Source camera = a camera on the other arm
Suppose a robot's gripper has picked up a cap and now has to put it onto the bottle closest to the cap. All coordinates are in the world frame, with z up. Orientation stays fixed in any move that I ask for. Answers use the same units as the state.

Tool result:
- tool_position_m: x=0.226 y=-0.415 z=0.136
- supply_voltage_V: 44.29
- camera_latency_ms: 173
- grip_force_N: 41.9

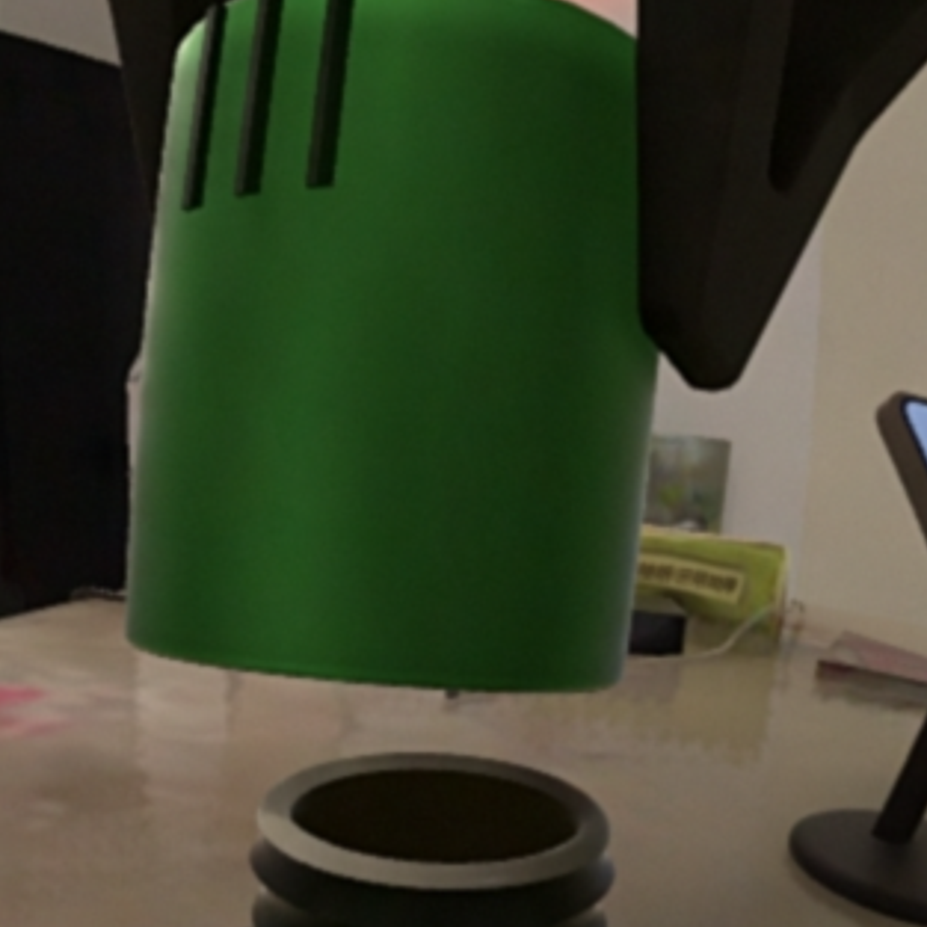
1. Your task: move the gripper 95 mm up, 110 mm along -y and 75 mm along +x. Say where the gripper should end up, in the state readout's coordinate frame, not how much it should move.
x=0.301 y=-0.525 z=0.231
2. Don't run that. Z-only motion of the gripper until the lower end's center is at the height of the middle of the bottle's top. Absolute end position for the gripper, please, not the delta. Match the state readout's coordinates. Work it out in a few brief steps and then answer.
Now at x=0.226 y=-0.415 z=0.136
Move by x=0.000 y=0.000 z=-0.009
x: 0.226 + 0.000 = 0.226
y: -0.415 + 0.000 = -0.415
z: 0.136 - 0.009 = 0.127
Answer: x=0.226 y=-0.415 z=0.127
